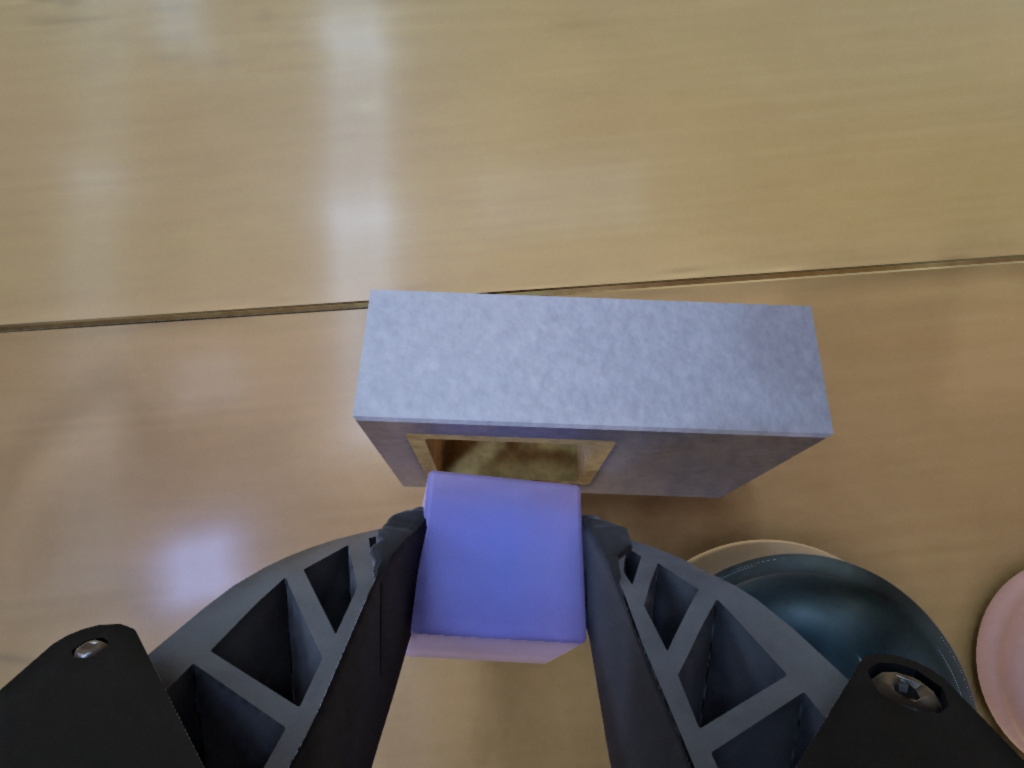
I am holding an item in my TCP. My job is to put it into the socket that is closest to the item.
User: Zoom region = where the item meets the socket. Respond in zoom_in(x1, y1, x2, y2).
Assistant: zoom_in(280, 320, 670, 710)
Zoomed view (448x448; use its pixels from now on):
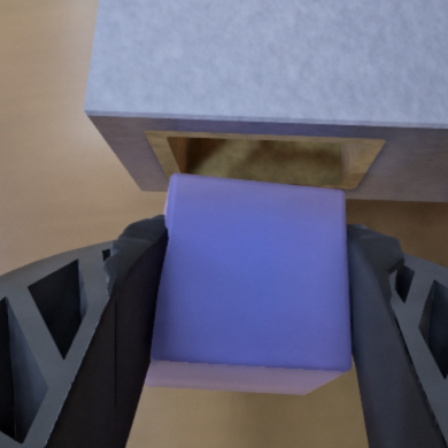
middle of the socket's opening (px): [263, 163]
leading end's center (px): [246, 209]
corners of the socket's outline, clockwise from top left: [165, 136], [364, 143], [341, 185], [183, 179]
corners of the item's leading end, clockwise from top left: [171, 170], [346, 188], [306, 241], [159, 228]
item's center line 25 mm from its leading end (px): [240, 355]
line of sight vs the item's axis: 69 deg
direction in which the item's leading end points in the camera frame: [0.02, -0.84, 0.54]
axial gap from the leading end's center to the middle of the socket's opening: 7.3 mm
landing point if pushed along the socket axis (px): [247, 170]
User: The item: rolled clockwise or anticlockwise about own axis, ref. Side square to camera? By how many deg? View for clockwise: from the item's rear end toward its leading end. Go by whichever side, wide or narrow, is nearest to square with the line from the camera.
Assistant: clockwise, 9 deg
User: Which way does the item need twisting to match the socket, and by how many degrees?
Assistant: Counterclockwise, 10°
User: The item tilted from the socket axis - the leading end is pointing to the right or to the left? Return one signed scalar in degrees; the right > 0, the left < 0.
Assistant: 0
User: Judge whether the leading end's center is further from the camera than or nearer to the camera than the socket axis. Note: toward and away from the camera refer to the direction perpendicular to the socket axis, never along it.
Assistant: further
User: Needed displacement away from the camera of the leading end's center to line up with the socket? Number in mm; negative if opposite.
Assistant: -5.5
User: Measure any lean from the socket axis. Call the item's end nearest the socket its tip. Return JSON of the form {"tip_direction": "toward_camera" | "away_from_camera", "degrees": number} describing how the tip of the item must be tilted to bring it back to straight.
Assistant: {"tip_direction": "toward_camera", "degrees": 11}
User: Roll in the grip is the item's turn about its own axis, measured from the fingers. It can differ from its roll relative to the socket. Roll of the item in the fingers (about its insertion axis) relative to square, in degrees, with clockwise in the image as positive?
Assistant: 10°
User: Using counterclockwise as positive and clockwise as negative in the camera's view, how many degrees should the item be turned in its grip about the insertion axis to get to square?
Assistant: +10°
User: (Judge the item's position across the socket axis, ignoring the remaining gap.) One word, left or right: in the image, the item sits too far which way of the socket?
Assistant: left
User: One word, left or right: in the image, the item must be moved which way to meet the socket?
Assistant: right
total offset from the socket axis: 6.2 mm
